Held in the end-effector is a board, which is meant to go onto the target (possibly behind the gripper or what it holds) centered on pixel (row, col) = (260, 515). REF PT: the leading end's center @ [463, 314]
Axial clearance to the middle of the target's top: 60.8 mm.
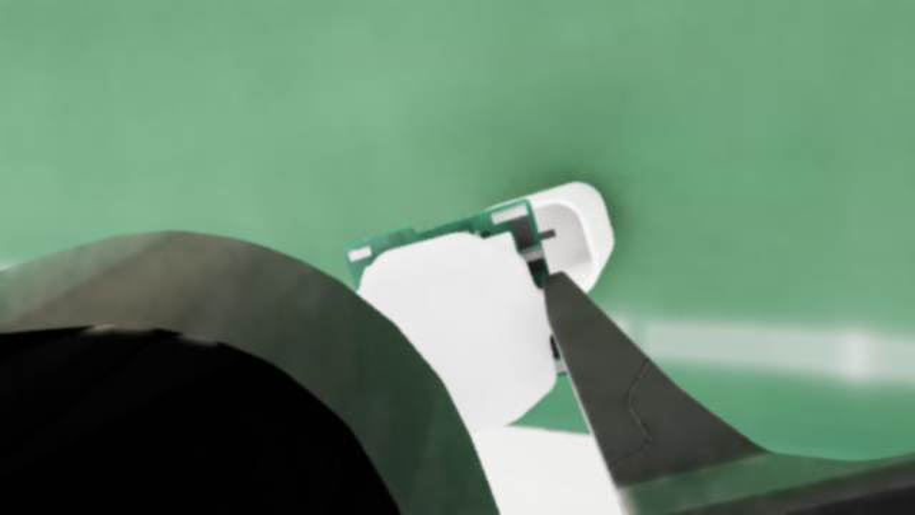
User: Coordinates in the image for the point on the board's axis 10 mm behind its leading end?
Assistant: [459, 336]
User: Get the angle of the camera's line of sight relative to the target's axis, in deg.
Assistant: 17°
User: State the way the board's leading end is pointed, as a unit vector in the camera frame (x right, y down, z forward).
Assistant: [0.07, -0.31, 0.95]
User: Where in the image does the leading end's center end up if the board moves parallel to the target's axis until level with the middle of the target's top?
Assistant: [528, 253]
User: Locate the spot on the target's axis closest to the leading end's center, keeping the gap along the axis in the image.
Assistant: [446, 324]
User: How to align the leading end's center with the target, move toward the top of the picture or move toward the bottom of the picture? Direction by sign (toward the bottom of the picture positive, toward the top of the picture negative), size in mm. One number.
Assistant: 2.1
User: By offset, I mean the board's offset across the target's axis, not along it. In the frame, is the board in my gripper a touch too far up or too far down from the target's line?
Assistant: up
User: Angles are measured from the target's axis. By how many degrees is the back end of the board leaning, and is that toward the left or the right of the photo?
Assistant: 13°, toward the right.
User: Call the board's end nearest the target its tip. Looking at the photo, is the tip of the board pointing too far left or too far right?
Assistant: It's pointing too far left.
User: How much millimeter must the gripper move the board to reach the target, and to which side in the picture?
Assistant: 3.3 mm to the left
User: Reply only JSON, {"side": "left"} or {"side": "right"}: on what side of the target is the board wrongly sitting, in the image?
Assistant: {"side": "right"}
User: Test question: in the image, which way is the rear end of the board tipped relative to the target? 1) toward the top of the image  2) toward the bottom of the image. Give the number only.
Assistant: 2
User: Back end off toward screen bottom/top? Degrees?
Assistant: Toward screen bottom, 7°
